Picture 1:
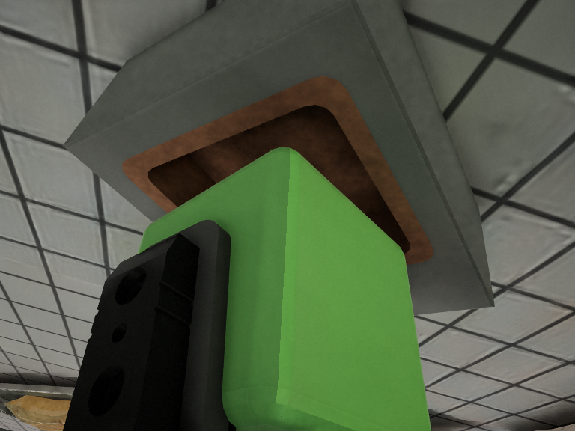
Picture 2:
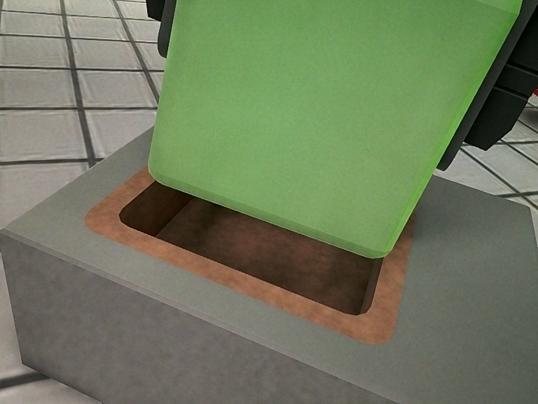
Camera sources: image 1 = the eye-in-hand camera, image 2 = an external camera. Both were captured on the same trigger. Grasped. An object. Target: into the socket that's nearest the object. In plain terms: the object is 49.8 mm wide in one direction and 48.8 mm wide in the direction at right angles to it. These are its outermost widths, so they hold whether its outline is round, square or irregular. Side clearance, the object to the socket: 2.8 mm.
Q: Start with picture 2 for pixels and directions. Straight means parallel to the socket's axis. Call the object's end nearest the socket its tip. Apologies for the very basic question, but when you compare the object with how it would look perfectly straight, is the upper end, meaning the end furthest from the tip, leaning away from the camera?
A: Yes

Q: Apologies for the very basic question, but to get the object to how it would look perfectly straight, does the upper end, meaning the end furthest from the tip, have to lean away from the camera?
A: No

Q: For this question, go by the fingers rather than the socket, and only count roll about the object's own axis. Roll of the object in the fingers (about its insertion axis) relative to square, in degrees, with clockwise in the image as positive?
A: -8°

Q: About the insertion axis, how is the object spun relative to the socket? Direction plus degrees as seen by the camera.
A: CCW 9°

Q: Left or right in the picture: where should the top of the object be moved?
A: Left
